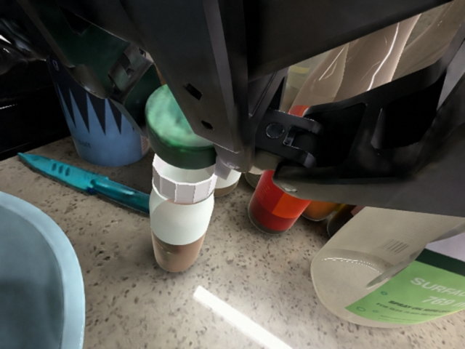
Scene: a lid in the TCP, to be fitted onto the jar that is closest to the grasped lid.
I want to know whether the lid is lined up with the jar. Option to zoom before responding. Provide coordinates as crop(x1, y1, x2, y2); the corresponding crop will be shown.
crop(160, 70, 280, 190)
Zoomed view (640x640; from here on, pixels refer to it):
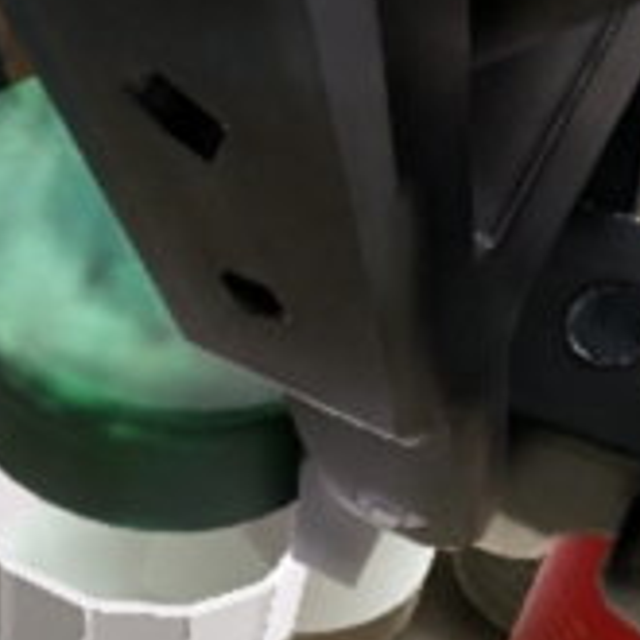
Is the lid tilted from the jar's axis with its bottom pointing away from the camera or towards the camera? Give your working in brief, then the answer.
If it were straight, the lid would be seen about 58° from end-on
It's seen about 38° from end-on
Its top leans 58 - 38 = 20° towards the camera, so its bottom points away from the camera
=> Away
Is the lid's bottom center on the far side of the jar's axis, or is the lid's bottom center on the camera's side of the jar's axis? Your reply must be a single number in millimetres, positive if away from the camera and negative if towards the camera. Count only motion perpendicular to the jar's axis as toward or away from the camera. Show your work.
Bottom at (167, 348), jar at (147, 491)
Gap along the axis ≈ 15.2 mm
Pushed straight on, it lands at (153, 470)
Its miss has a component of 22.3 px away from the camera
Scale that way ≈ 5.96 px/mm
Offset = 22.3 / 5.96 = 3.7 mm
=> 3.7
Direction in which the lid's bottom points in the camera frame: [-0.25, 0.45, 0.86]
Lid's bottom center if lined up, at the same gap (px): (161, 369)
